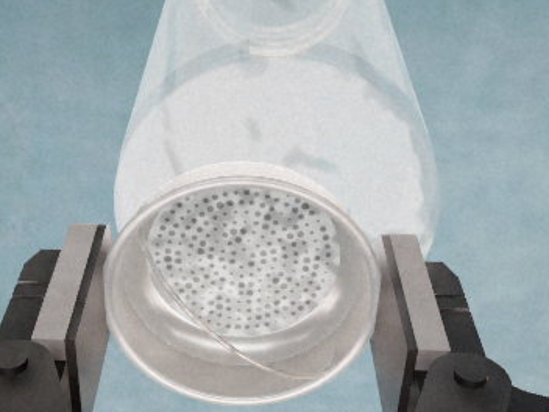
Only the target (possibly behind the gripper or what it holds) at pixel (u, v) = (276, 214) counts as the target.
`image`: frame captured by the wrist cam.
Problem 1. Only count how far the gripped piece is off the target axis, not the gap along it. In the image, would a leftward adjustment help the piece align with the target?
No
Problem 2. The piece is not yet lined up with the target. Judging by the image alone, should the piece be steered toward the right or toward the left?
Toward the right
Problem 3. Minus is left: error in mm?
-6.6 mm
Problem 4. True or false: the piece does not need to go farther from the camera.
True
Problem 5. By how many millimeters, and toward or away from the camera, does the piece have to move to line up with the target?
4.2 mm toward the camera.
